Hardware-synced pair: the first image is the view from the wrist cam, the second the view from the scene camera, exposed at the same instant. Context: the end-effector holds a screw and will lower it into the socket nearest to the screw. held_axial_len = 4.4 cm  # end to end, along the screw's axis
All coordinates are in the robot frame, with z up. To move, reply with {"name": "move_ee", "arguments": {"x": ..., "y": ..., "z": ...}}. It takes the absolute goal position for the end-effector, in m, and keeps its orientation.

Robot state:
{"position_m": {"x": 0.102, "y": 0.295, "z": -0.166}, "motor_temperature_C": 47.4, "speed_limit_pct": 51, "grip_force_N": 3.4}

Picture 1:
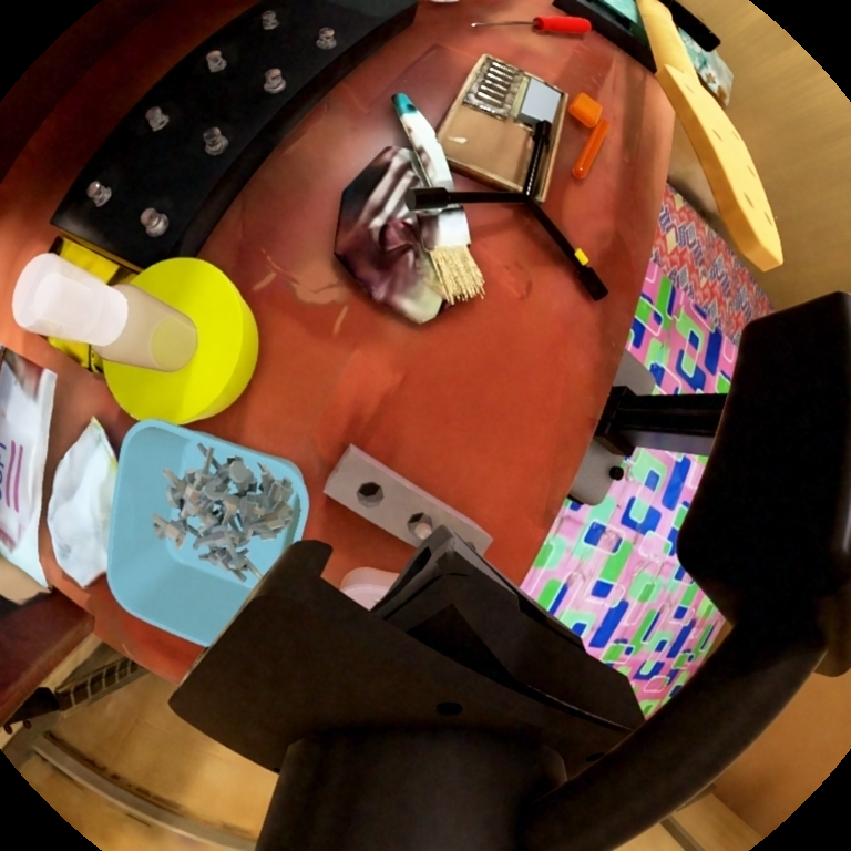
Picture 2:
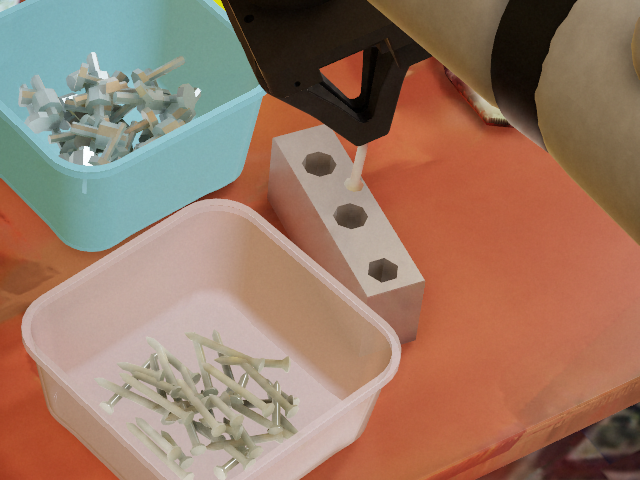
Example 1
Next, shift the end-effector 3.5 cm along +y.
{"name": "move_ee", "arguments": {"x": 0.102, "y": 0.330, "z": -0.166}}
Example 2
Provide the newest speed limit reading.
51%
